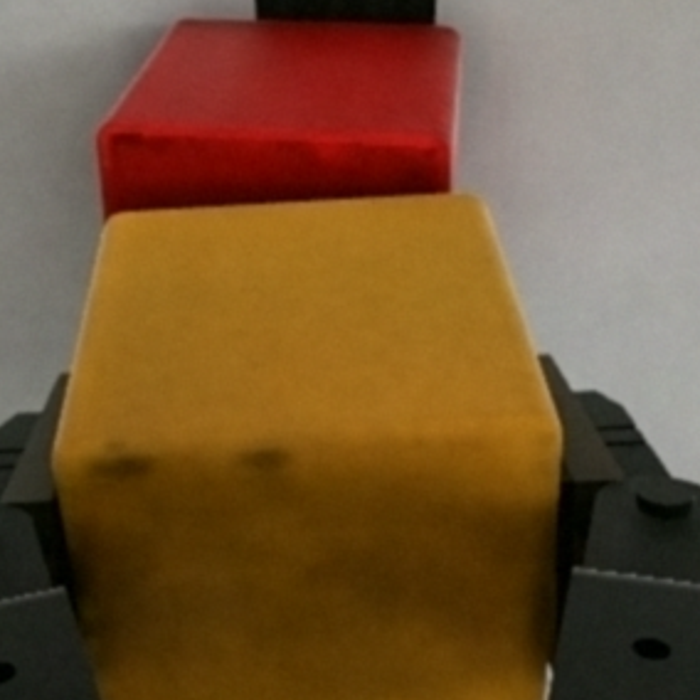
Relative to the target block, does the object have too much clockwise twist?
No.
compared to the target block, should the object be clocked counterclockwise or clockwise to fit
clockwise
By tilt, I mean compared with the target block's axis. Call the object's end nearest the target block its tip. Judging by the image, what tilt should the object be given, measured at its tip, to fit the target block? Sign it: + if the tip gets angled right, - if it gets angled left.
9.8°
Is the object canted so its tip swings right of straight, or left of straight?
Left
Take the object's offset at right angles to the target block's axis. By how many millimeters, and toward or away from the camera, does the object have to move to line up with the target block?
3 mm toward the camera.
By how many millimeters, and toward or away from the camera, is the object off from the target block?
3 mm away from the camera.
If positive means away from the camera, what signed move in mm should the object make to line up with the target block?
-3 mm
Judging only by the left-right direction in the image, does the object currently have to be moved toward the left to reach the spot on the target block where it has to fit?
Yes
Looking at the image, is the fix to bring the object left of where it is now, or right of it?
The fix is to bring it left.
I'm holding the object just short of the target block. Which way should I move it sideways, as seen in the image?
Left.
